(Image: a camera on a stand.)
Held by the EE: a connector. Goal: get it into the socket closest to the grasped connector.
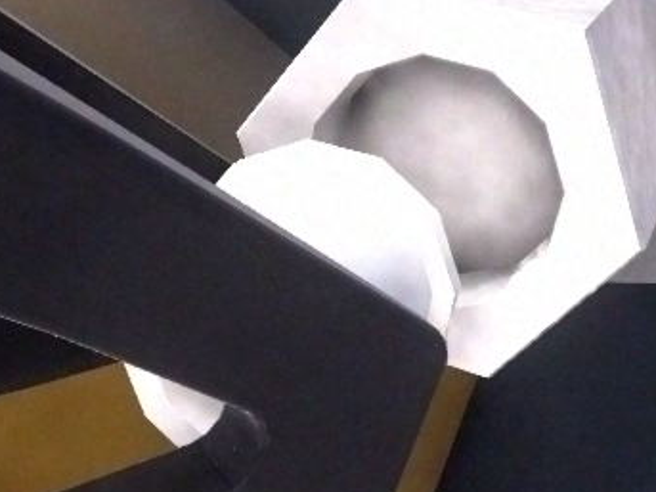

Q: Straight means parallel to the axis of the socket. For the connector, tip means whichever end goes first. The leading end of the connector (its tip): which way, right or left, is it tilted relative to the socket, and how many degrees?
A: Left, 4°
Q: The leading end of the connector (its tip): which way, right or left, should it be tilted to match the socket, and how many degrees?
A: Right, 4°
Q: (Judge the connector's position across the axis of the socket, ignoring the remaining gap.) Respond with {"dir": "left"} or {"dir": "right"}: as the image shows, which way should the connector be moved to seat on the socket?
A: {"dir": "right"}
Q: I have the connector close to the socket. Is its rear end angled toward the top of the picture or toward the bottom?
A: Top
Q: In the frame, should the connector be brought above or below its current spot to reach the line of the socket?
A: Above
